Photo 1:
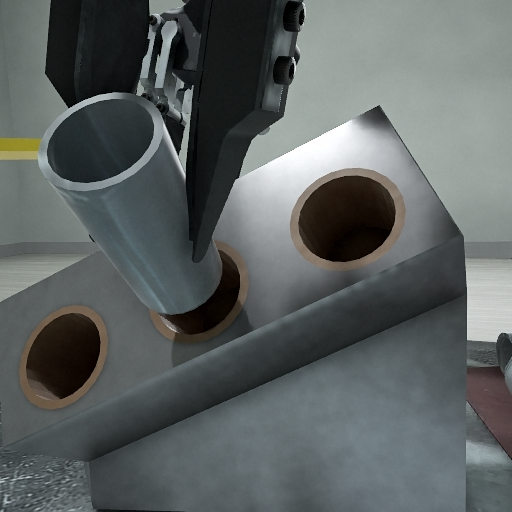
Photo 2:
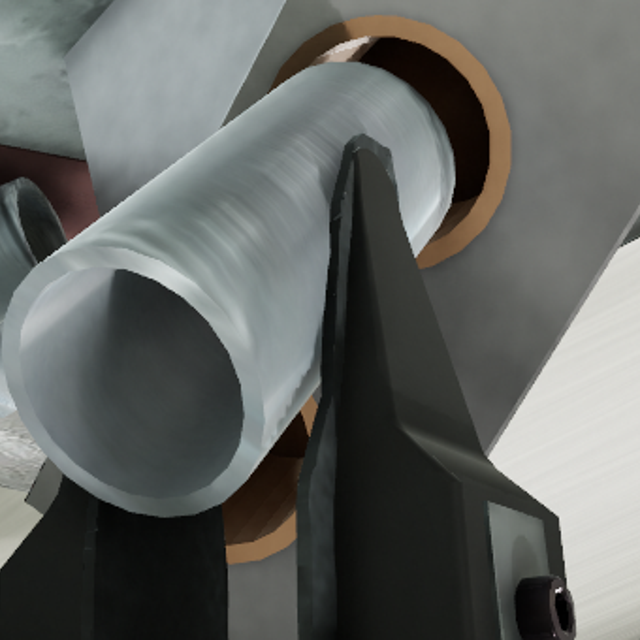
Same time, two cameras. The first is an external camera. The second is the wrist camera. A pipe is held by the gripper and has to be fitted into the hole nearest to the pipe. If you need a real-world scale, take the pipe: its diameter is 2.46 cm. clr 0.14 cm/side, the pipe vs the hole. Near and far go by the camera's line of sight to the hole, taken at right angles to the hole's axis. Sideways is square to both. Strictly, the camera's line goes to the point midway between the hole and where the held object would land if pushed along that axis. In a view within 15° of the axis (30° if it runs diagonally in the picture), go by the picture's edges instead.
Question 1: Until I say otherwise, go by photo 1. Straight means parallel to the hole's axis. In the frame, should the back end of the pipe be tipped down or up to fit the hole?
down
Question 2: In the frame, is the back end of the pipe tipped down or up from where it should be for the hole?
up
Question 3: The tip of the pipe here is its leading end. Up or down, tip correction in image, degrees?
Up 11°
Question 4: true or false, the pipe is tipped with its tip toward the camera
false
